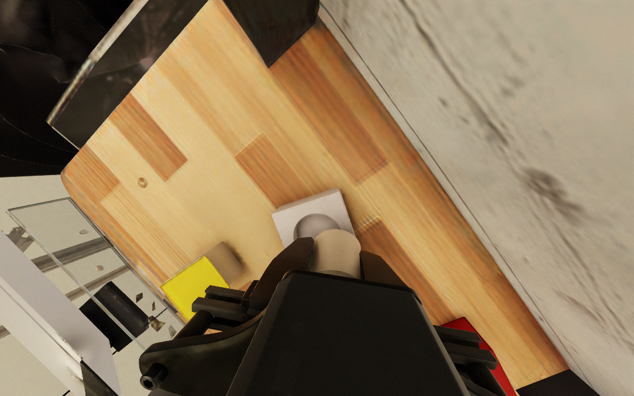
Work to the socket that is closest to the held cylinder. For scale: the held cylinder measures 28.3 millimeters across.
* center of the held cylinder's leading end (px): [336, 247]
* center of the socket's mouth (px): [317, 236]
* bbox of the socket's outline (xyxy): [293, 213, 341, 259]
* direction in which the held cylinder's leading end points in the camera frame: [0.14, -0.47, 0.87]
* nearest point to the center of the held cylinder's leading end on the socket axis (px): [315, 244]
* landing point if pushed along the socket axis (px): [336, 239]
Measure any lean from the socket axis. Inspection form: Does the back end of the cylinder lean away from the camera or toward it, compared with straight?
The back end leans 18° away from the camera.
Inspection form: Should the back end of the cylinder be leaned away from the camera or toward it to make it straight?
The back end should be leaned 18° toward the camera.
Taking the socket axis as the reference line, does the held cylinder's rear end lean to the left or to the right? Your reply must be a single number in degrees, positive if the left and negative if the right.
2
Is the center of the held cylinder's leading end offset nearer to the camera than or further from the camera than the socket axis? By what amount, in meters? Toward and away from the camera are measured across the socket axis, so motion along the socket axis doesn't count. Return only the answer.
0.0005 m further
